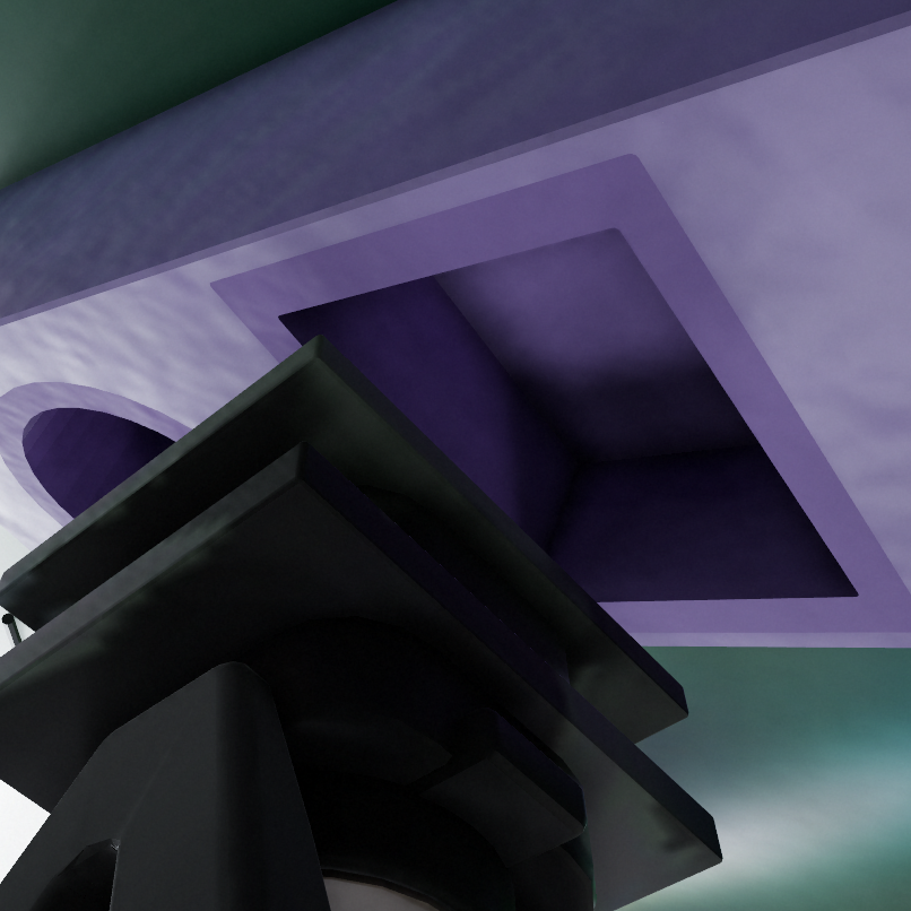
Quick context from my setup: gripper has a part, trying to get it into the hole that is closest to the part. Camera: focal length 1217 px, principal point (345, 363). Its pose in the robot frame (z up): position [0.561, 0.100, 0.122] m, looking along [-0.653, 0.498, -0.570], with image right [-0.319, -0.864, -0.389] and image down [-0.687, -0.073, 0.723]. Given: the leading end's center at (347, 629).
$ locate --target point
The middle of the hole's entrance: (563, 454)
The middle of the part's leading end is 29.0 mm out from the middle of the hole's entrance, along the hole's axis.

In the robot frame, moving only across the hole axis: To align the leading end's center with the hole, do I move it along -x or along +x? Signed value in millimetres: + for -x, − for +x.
+7
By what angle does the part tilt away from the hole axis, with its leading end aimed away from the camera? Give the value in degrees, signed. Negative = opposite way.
+23
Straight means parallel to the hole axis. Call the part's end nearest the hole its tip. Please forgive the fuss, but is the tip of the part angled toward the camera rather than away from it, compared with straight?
No
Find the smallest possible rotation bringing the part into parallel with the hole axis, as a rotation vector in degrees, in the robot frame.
[-24, -12, 0]
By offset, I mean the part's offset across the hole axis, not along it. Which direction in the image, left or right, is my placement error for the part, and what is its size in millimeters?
Left, 13 mm
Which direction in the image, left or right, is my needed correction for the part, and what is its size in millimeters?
Right, 13 mm
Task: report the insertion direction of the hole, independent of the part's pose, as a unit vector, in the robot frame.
[0.00, 0.00, -1.00]
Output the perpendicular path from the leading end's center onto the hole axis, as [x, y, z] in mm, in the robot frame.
[-6.6, -11.5, 0.0]
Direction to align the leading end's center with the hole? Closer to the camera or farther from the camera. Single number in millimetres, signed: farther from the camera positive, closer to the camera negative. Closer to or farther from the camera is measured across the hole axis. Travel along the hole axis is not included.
+1
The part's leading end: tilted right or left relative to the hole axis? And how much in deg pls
left, 16°
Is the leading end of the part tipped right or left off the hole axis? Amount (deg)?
left, 16°
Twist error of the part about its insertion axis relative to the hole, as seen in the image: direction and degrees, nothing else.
counterclockwise 8°
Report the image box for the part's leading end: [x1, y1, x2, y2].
[1, 330, 684, 851]
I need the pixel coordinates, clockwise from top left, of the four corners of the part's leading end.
(1, 571), (320, 330), (684, 686), (366, 851)
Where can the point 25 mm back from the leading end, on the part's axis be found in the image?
(328, 858)
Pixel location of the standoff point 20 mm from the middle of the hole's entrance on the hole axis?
(504, 609)
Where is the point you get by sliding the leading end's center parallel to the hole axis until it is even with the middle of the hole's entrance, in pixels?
(450, 404)
